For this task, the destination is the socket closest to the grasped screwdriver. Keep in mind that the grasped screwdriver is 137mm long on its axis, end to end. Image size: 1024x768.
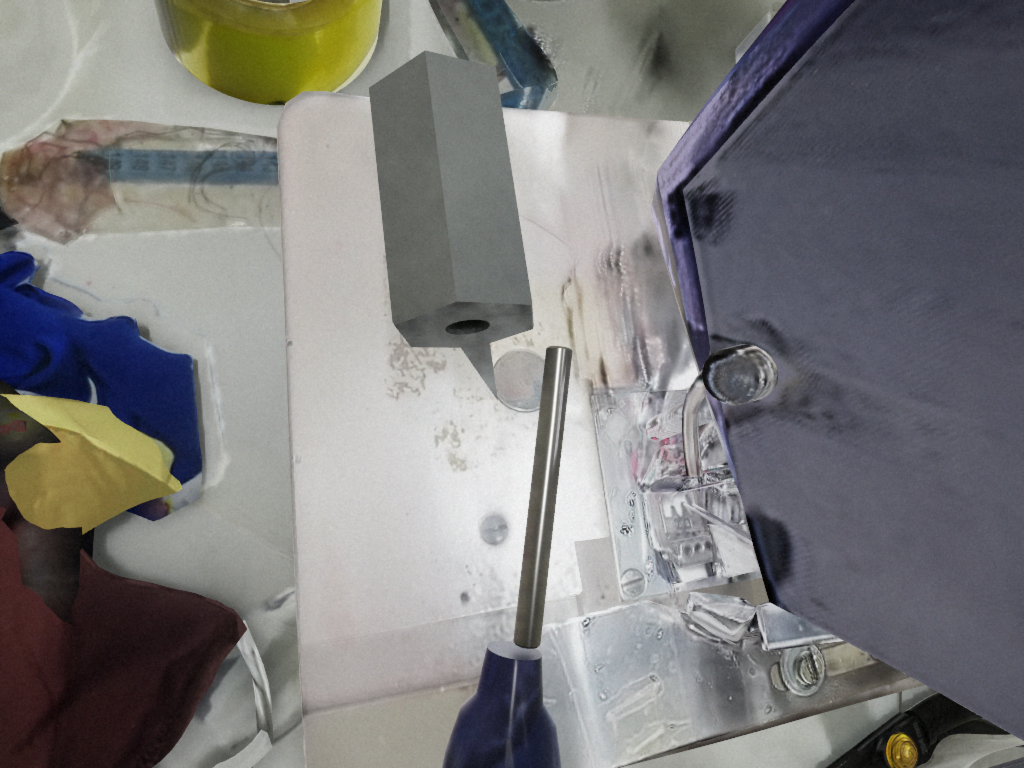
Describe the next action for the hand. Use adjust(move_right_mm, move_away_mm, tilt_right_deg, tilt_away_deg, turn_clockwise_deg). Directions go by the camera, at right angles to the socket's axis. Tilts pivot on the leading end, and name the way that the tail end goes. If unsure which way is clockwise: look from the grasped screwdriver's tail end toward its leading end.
adjust(-15.1, -10.5, 14, -8, 0)
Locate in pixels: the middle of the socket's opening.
(467,327)
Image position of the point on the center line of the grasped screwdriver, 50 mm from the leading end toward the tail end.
(531,633)
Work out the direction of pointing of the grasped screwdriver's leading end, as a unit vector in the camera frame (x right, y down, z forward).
[0.10, -0.99, 0.08]
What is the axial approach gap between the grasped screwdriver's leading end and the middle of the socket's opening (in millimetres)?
2.8 mm
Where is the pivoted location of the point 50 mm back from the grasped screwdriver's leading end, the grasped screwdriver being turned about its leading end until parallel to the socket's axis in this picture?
(607,642)
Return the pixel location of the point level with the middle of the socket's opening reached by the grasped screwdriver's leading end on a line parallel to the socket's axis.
(557,332)
